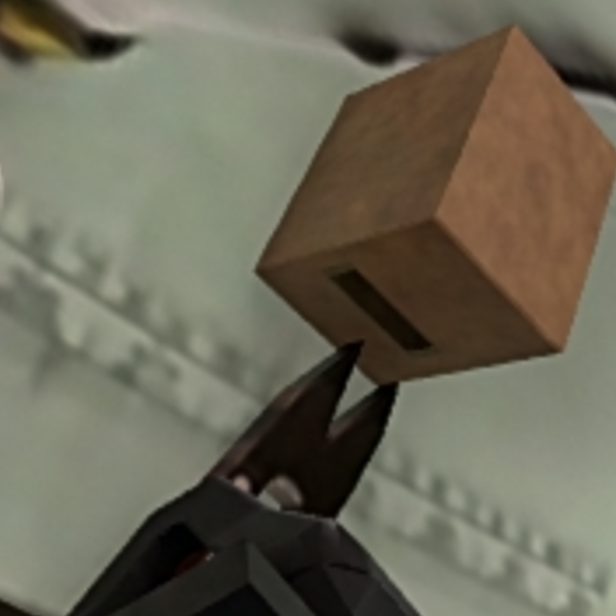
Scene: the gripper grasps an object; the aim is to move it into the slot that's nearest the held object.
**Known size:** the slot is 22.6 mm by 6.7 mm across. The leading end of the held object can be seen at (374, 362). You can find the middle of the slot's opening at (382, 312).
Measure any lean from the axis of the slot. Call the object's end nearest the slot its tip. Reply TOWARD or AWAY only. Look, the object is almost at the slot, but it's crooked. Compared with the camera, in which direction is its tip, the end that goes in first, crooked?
AWAY

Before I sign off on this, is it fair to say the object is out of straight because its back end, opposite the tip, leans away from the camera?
No

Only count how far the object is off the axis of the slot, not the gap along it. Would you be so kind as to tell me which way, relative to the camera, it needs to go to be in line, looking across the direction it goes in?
Toward the camera

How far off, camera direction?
12.7 mm too far from the camera.

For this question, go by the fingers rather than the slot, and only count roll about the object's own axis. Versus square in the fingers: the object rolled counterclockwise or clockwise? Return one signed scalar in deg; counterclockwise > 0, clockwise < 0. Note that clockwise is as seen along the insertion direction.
2

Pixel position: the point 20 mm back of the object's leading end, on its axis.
(316, 438)

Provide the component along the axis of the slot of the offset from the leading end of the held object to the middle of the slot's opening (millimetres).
2.8

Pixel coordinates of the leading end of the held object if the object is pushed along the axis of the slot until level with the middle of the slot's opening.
(379, 350)

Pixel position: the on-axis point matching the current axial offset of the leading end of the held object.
(377, 324)
